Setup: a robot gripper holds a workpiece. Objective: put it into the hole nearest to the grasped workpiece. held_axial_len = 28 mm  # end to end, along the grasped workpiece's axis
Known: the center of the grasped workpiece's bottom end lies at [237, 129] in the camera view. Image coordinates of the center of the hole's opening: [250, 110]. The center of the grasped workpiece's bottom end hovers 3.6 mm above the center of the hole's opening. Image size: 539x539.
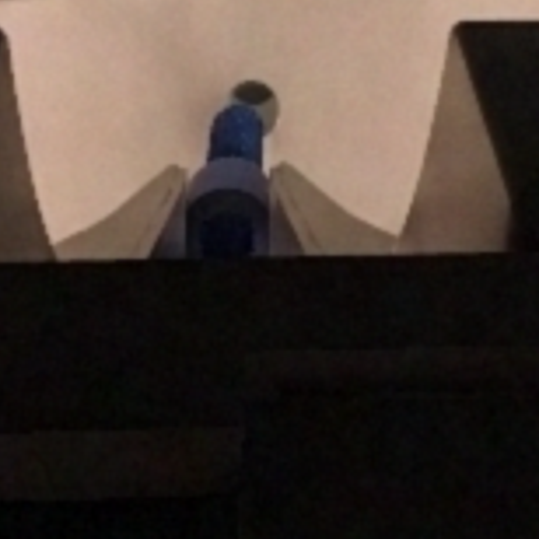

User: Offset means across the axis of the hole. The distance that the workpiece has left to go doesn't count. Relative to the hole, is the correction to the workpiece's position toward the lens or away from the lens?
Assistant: Toward the lens

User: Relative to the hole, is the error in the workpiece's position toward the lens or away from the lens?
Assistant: Away from the lens

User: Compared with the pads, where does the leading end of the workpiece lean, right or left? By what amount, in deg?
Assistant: Right, 3.0°

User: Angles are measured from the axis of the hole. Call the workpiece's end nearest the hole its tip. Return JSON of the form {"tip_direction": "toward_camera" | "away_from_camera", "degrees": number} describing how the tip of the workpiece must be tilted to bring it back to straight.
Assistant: {"tip_direction": "away_from_camera", "degrees": 4.5}

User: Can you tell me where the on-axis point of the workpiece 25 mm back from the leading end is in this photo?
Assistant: [227, 223]

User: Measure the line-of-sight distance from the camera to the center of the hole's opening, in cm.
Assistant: 19.1 cm

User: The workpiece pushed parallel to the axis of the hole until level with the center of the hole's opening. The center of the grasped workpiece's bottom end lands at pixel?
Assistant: [238, 120]
